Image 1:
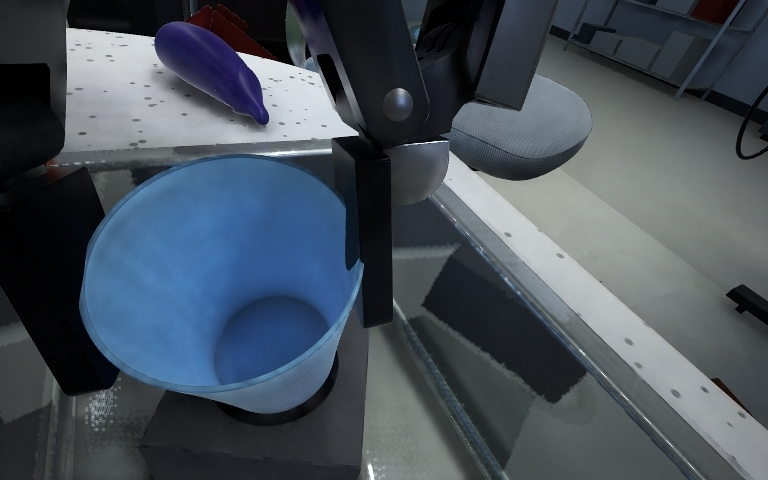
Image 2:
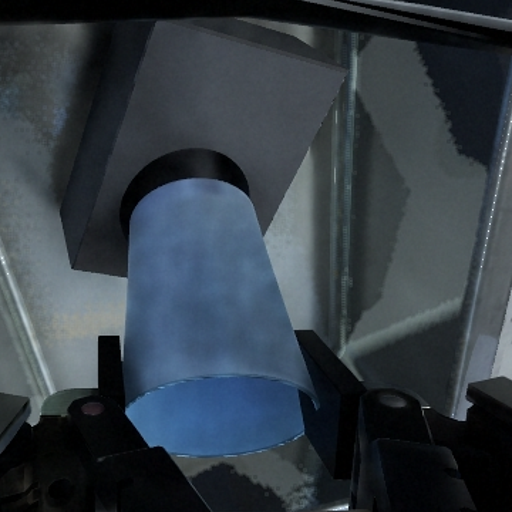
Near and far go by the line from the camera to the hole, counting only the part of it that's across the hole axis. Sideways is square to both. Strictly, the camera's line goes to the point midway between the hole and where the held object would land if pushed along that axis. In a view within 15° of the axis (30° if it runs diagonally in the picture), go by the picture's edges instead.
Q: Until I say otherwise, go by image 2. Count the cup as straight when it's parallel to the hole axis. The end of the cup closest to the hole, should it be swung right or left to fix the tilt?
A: It should be swung left.
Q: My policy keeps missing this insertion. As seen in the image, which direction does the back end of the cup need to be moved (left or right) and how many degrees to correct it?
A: Right, 16 degrees
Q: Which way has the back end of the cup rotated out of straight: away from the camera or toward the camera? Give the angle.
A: Away from the camera, 11°
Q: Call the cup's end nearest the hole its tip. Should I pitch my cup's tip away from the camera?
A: Yes.
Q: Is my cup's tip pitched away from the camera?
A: No.
